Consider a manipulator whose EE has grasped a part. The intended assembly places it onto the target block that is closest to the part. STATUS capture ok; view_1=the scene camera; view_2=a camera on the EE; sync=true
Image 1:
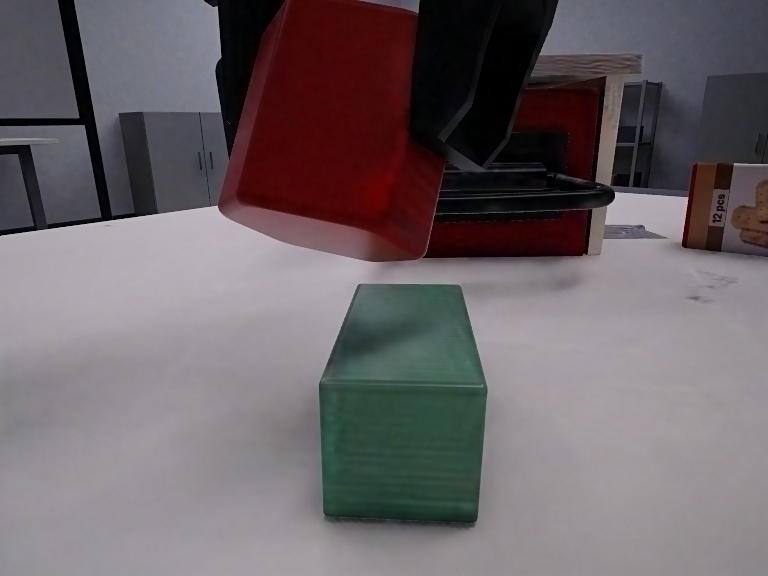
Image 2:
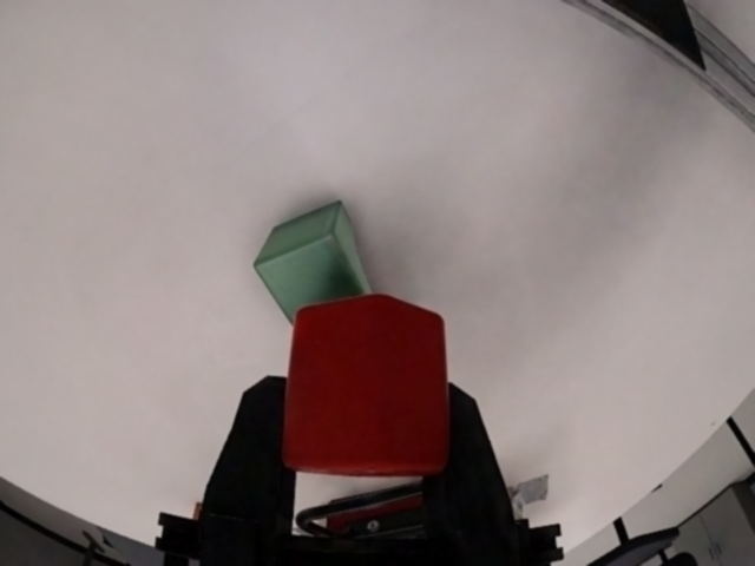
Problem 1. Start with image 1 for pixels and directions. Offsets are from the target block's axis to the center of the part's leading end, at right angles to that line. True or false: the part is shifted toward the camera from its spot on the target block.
True

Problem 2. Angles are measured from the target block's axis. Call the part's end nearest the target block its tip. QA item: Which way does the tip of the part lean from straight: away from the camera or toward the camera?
The tip leans 23.7° toward the camera.

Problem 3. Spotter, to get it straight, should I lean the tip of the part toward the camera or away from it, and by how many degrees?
Away from the camera, 23.7°

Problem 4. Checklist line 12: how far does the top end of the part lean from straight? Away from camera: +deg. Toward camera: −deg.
23.7°

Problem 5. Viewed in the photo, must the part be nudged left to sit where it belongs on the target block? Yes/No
No

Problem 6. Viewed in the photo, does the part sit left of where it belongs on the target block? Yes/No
Yes

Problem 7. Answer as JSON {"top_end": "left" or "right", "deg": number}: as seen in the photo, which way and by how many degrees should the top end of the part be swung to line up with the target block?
{"top_end": "left", "deg": 14.1}

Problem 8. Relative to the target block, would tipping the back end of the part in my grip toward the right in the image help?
No
